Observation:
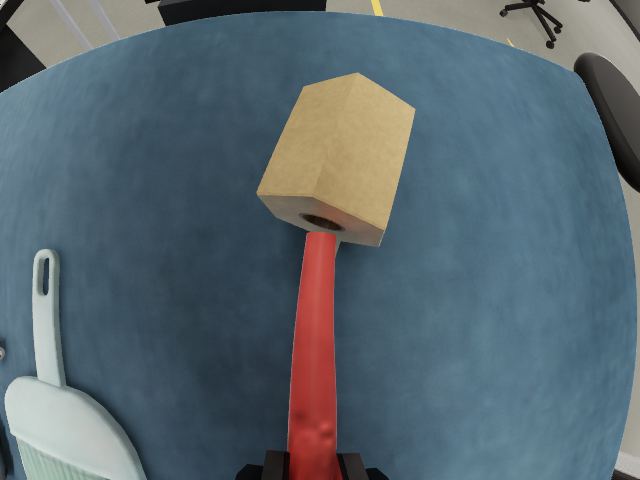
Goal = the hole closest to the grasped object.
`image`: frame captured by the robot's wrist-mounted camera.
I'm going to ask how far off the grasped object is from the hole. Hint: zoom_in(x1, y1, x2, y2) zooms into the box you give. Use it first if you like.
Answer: zoom_in(170, 170, 390, 390)
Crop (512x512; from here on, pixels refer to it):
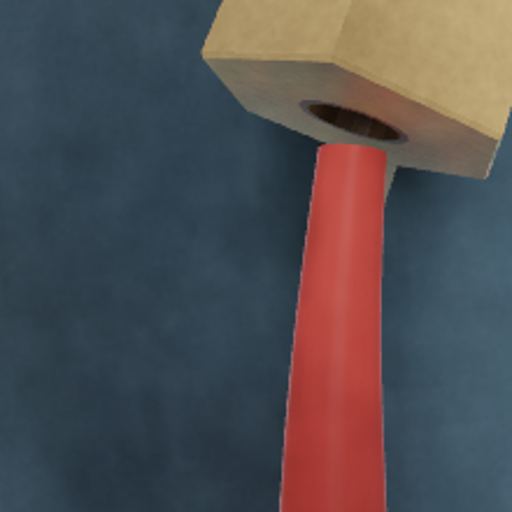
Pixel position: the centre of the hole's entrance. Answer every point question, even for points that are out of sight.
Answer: (353, 122)
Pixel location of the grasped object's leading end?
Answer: (352, 150)
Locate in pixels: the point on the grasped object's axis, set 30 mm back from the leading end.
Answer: (332, 408)
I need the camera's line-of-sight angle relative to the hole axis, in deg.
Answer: 76°
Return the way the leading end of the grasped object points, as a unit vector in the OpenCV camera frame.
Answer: [0.07, -0.98, 0.17]
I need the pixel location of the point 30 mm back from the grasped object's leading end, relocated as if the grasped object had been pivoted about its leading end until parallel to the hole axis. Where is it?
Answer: (269, 396)
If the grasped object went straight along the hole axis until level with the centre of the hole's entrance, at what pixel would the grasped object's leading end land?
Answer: (360, 125)
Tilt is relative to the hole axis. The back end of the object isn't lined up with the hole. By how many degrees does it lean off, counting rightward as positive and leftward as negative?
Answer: +14°
